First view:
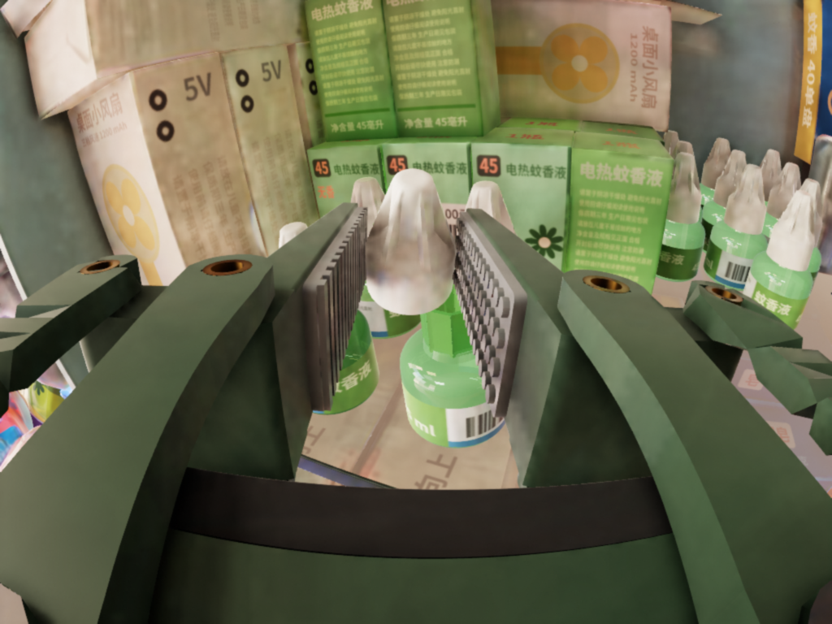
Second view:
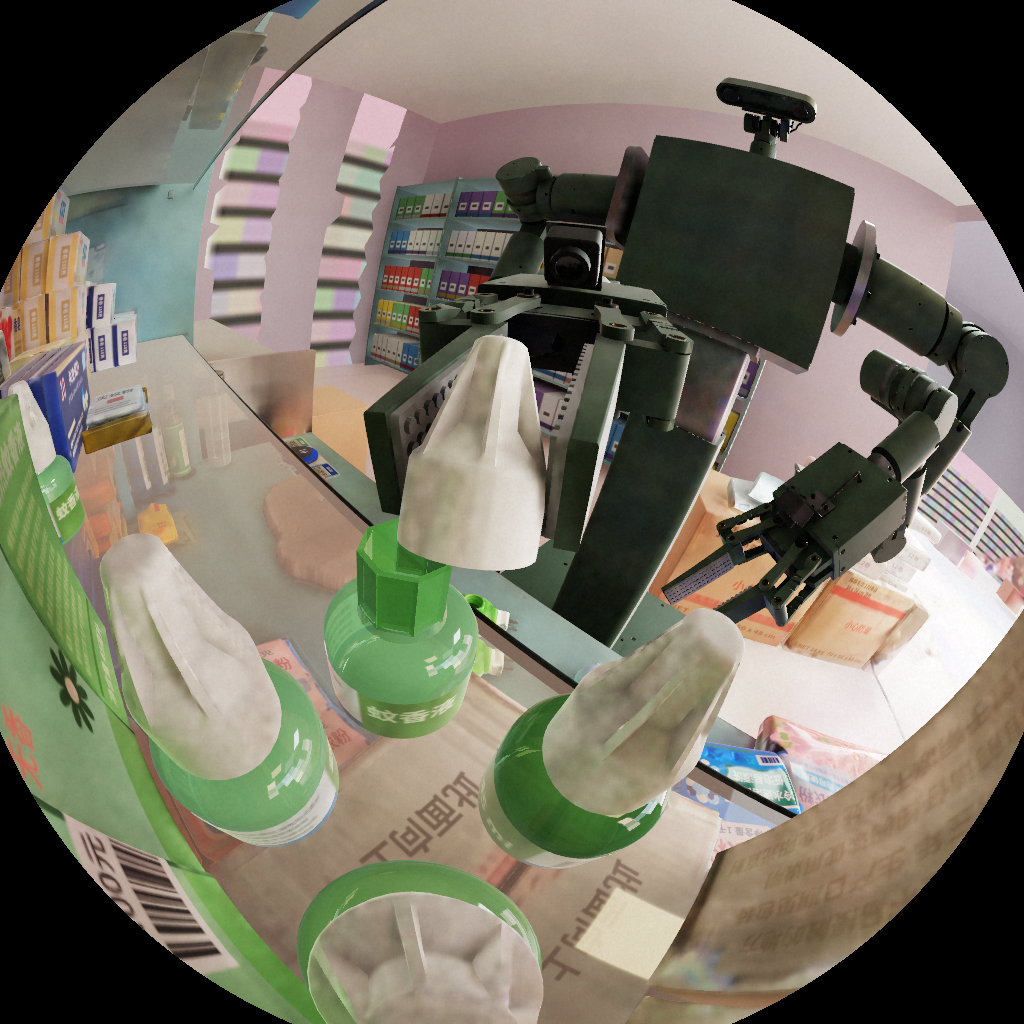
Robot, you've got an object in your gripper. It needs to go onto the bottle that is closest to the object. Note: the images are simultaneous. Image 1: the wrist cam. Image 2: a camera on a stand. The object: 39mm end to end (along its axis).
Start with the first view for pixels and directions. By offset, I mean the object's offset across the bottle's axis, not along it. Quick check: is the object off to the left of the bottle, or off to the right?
It's off to the left.

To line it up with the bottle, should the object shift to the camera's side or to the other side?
the camera's side

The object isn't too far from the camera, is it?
Yes, it is.

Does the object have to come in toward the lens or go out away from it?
in

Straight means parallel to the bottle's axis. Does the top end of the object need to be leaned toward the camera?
No

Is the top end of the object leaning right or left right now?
Right

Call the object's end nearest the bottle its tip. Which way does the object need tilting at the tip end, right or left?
Right

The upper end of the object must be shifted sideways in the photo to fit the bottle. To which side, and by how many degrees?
Left, 7°
